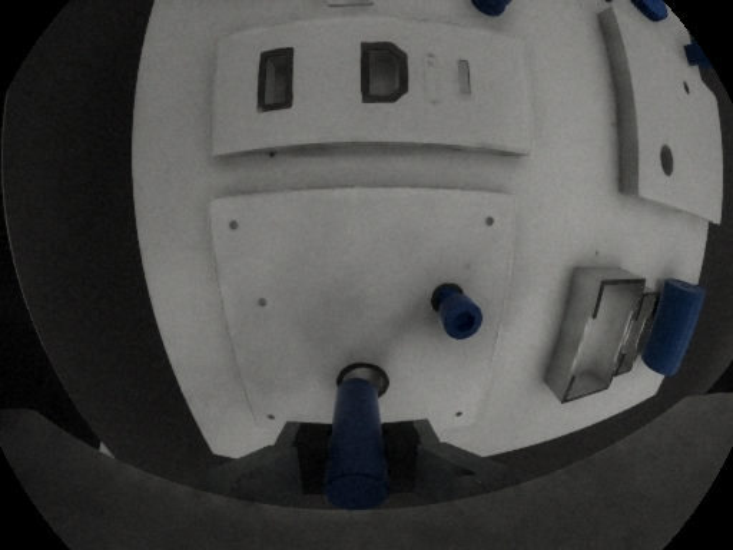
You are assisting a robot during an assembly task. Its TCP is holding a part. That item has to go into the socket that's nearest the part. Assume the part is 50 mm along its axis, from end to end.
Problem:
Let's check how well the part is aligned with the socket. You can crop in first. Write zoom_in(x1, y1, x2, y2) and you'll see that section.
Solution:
zoom_in(230, 330, 440, 540)
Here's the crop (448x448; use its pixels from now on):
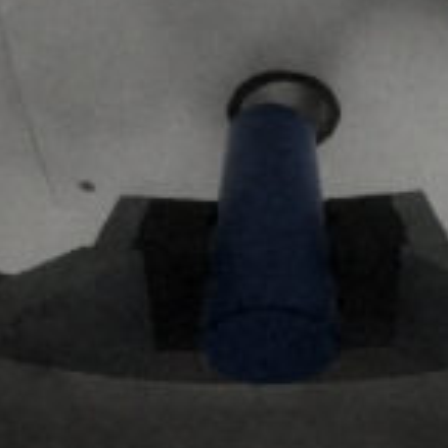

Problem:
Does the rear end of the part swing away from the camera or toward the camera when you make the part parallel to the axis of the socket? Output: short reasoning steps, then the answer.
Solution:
If it were straight, the part would be seen about 42° from end-on
It's seen about 32° from end-on
Its rear end leans 42 - 32 = 10° toward the camera, so its leading end points away from the camera
So: Away

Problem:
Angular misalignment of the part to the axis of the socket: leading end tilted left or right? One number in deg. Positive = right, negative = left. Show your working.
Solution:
Leading end at [270, 139]
30 mm back along its center line: [270, 245]
If it were straight, that would be at [267, 269]
The difference has a component of 2.9 px right
At about 7.09 px/mm, that's 2.9 / 7.09 = 0.4 mm
Its rear end leans asin(0.4 / 30) = 1° that way, so its leading end points left
So: -1

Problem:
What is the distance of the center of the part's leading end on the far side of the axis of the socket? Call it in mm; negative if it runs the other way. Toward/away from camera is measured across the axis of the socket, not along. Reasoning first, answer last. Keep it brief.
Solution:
Leading end at [270, 139], socket at [284, 115]
Gap along the axis ≈ 8.2 mm
Pushed straight in, it lands at [271, 111]
Its miss has a component of 3.9 px toward the camera
Scale that way ≈ 3.85 px/mm
Offset = 3.9 / 3.85 = 1.0 mm
So: -1.0

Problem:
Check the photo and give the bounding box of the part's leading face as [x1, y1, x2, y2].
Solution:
[226, 101, 314, 174]

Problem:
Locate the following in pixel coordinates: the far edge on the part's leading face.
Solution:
[270, 174]
